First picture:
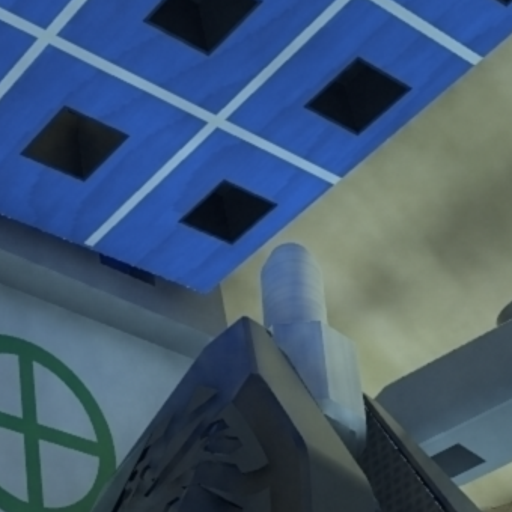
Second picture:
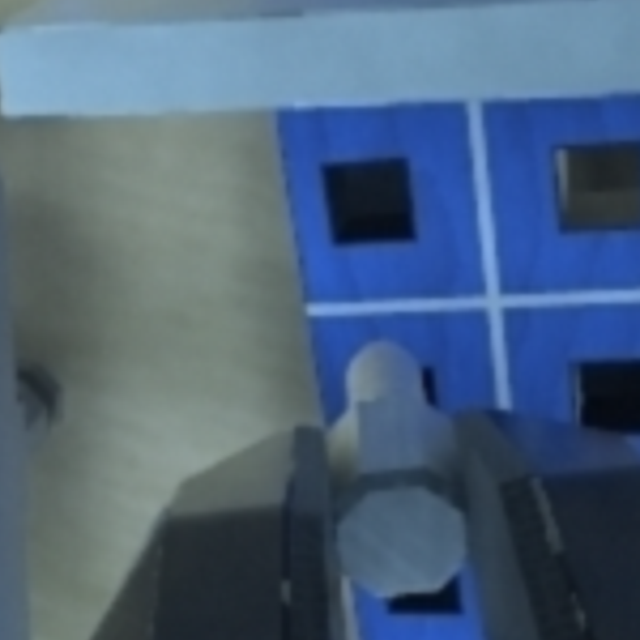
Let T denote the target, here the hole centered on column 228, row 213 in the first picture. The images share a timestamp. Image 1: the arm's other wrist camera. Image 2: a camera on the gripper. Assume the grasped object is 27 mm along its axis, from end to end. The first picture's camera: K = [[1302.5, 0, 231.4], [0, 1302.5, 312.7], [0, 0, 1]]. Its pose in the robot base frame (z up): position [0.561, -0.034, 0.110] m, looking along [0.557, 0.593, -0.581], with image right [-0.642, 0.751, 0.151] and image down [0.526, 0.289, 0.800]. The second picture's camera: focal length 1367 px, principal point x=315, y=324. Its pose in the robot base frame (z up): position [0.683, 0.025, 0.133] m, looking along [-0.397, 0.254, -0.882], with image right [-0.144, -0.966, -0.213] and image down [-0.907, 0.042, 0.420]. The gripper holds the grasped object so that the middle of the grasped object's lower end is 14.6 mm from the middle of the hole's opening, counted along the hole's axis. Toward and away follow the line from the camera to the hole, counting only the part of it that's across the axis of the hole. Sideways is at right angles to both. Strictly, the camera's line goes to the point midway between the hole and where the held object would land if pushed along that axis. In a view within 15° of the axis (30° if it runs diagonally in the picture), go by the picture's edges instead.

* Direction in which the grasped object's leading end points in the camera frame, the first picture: [-0.03, -0.68, 0.73]
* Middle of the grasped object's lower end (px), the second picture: x=382, y=359
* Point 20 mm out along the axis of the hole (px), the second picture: x=326, y=284
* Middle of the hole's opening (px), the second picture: x=369, y=202
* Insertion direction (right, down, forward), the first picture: [-0.15, -0.80, 0.58]
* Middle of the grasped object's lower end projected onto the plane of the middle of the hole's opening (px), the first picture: x=266, y=156
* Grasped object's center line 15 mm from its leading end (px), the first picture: x=298, y=356
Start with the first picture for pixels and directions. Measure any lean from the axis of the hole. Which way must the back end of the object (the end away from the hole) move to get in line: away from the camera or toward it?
Away from the camera
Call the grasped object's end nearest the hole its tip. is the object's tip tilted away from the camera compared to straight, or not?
yes
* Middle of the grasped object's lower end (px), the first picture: x=289, y=256
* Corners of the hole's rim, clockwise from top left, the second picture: x=323, y=166, x=404, y=160, x=414, y=238, x=335, y=243
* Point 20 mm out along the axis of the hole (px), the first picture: x=255, y=351
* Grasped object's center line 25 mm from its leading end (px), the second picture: x=399, y=525
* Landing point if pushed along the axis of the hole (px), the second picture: x=407, y=294
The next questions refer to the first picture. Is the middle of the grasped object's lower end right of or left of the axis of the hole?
Right
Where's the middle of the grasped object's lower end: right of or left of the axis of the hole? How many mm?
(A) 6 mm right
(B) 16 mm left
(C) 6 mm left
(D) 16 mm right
A
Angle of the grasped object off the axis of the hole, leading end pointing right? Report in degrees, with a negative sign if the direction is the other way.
5
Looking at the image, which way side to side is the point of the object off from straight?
Right
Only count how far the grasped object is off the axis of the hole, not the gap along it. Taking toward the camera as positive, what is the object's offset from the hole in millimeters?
8 mm
